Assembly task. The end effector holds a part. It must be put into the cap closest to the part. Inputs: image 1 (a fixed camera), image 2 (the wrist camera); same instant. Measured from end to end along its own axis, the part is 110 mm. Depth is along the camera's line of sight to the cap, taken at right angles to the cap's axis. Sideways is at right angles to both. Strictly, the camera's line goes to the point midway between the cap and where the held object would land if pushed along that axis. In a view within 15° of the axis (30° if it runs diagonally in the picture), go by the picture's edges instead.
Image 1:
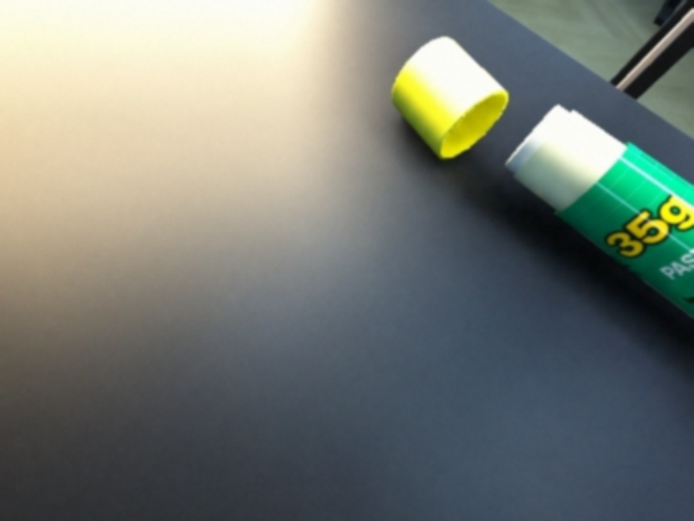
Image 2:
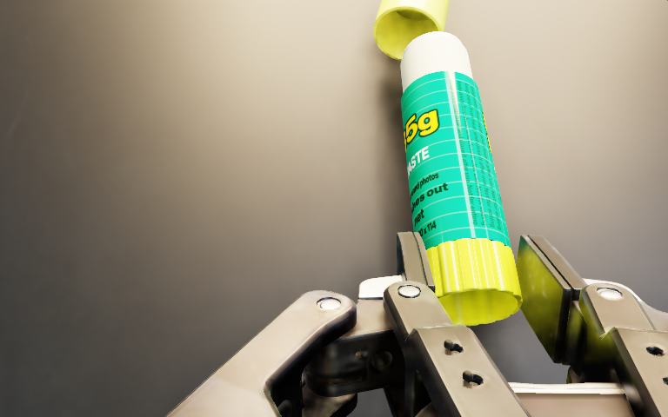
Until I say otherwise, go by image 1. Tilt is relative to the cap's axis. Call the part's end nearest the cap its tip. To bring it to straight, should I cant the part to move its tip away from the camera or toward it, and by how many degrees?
Tip away from the camera, 11°
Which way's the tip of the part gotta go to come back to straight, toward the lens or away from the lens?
Away
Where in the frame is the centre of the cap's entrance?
(472, 127)
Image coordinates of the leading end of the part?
(529, 136)
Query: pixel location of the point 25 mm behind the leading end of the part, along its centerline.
(590, 180)
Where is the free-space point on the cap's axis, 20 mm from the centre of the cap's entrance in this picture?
(510, 167)
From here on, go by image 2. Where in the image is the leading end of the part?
(432, 55)
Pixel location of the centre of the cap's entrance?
(407, 35)
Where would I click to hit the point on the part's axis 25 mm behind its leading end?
(439, 100)
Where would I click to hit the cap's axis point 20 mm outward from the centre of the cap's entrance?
(399, 68)
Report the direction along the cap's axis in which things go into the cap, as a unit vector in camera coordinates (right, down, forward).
[0.24, -0.83, 0.50]
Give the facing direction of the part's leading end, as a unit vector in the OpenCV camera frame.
[-0.01, -0.84, 0.54]
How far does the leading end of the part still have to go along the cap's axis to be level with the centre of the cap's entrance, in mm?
14.4 mm
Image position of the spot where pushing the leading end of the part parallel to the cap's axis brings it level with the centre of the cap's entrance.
(437, 31)
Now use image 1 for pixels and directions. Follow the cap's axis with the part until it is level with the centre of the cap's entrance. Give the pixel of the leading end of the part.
(502, 109)
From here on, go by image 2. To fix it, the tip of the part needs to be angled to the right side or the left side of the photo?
It needs to be angled to the right side.
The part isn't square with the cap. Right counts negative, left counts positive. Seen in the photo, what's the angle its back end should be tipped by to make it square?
14°
